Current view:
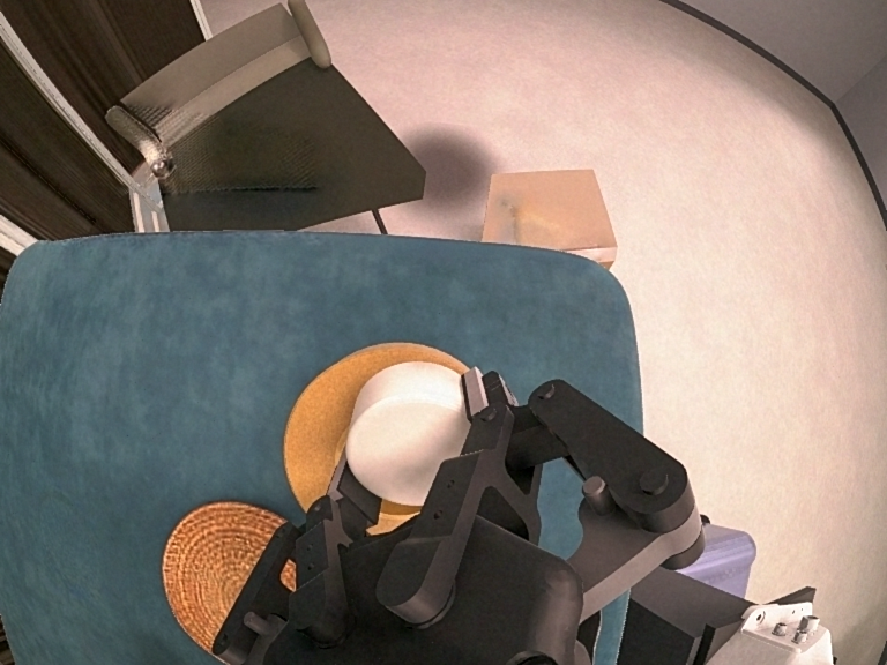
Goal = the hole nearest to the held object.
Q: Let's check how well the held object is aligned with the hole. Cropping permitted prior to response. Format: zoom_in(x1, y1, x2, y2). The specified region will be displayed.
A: zoom_in(300, 140, 670, 510)
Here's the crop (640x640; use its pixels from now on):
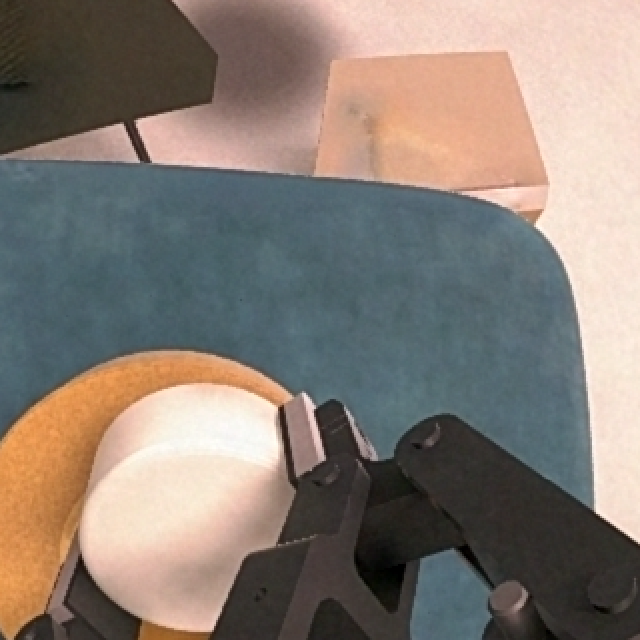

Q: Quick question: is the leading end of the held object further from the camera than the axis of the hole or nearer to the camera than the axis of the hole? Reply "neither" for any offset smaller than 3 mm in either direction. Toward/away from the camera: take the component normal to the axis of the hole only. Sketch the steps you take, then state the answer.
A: Leading end at (203, 481), hole at (166, 565)
Gap along the axis ≈ 14.6 mm
Pushed straight in, it lands at (204, 465)
Its miss has a component of 103.7 px nearer to the camera
Scale that way ≈ 3.4 px/mm
Offset = 103.7 / 3.4 = 30.5 mm
So: Nearer

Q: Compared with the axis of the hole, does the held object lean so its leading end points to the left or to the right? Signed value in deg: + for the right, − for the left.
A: -4

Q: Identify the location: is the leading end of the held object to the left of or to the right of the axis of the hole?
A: Right

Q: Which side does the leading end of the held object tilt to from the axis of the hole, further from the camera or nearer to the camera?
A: Nearer

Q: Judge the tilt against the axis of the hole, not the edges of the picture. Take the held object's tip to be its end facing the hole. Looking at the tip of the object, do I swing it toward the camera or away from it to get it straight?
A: Away
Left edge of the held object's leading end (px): (93, 469)
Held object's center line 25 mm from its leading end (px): (204, 545)
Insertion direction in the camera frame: [-0.05, -0.07, 1.00]
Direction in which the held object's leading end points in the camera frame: [-0.06, -0.37, 0.93]
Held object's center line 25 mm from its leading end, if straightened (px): (201, 514)
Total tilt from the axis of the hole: 18°
